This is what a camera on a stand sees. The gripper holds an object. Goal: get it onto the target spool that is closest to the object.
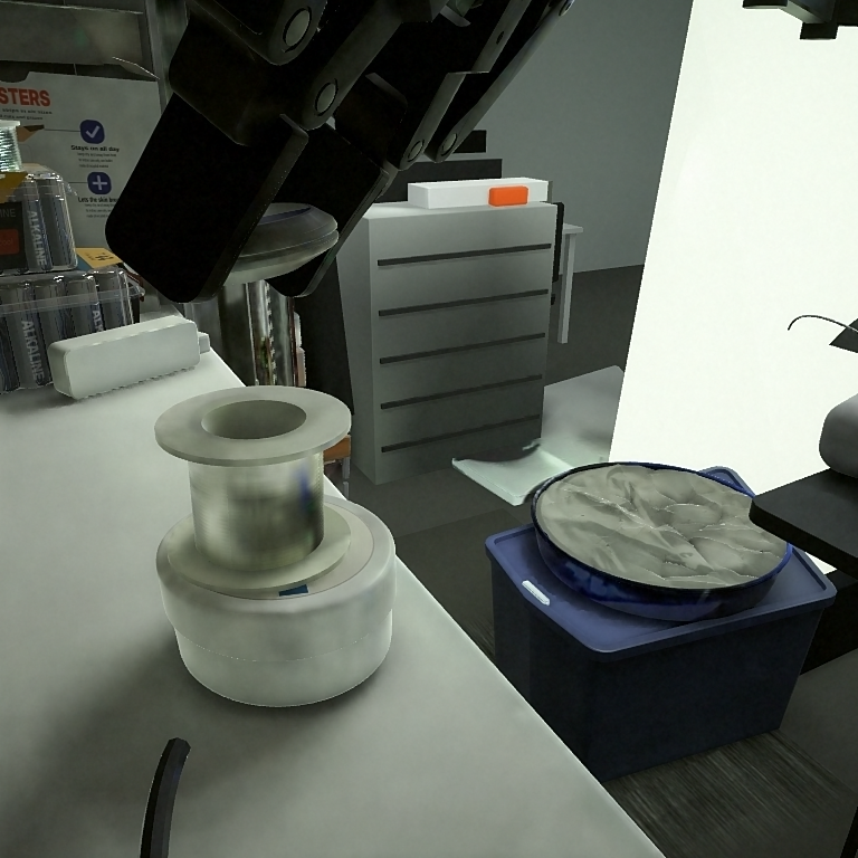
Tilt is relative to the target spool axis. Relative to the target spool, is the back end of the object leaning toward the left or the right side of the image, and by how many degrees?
Toward the left side, 6 degrees
